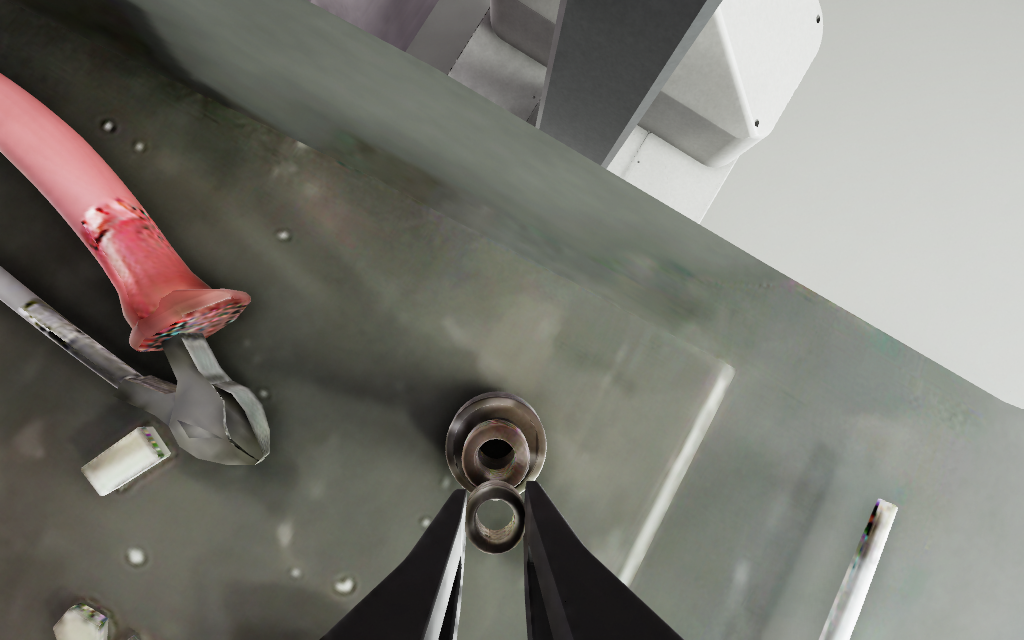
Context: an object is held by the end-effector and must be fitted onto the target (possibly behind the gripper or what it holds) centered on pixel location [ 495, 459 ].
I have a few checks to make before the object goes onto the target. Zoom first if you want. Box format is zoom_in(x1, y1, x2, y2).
zoom_in(400, 310, 690, 600)
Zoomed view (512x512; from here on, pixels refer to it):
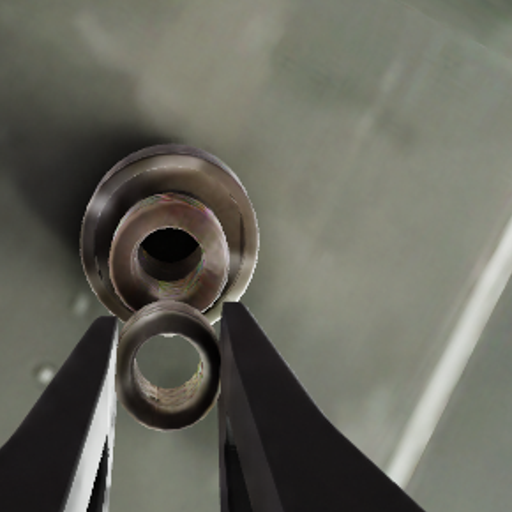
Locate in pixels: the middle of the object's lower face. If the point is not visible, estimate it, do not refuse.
[168, 354]
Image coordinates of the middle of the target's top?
[169, 263]
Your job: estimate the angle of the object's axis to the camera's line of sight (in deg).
15
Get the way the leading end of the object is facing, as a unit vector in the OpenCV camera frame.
[-0.04, 0.16, 0.99]
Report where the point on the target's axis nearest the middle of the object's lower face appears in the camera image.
[169, 268]
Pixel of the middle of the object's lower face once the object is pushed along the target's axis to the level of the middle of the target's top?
[168, 347]
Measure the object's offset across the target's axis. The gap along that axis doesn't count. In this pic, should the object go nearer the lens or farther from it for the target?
Nearer
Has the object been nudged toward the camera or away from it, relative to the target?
Away from it
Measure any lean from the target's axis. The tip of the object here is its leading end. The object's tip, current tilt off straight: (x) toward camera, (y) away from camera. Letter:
y
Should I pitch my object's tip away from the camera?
No.
